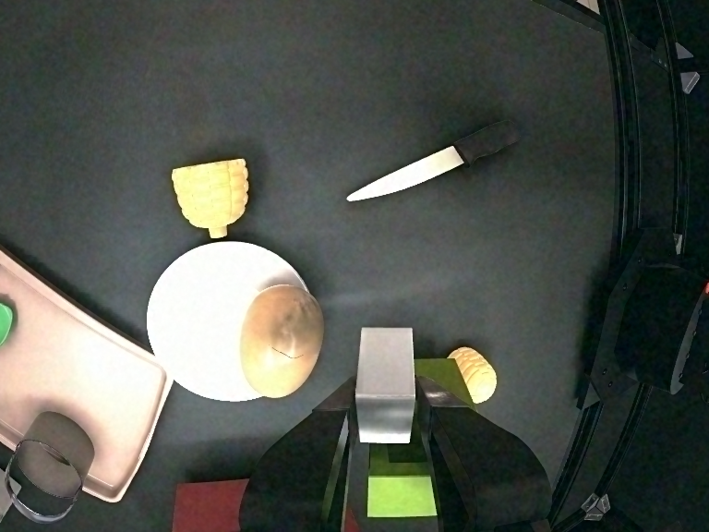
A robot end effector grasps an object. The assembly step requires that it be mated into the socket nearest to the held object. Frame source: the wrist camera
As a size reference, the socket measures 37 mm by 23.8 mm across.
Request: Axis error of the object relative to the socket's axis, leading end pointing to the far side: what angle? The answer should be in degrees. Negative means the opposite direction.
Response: 22
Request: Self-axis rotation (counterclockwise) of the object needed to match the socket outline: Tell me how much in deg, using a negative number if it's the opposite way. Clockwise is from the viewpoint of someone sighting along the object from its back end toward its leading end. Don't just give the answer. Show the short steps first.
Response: Across its leading end, its midline runs from [362, 409] to [408, 409]
Matched to the socket, that would run from [362, 410] to [408, 409]
So it's rolled about 2° clockwise
=> 2
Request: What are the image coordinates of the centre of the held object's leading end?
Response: [385, 409]
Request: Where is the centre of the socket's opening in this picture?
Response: [411, 436]
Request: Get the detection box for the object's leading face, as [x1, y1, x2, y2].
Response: [359, 378, 409, 444]
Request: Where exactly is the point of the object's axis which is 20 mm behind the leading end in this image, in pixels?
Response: [386, 384]
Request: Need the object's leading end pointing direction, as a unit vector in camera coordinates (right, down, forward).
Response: [0.06, 0.82, 0.57]
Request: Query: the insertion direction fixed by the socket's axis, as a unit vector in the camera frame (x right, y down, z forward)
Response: [0.01, 0.98, 0.22]
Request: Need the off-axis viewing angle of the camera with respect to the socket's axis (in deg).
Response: 50
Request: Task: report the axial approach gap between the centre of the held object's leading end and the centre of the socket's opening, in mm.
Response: 16.4
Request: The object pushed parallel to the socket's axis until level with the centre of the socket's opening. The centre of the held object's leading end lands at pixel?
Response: [384, 436]
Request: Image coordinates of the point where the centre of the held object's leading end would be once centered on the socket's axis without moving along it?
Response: [414, 409]
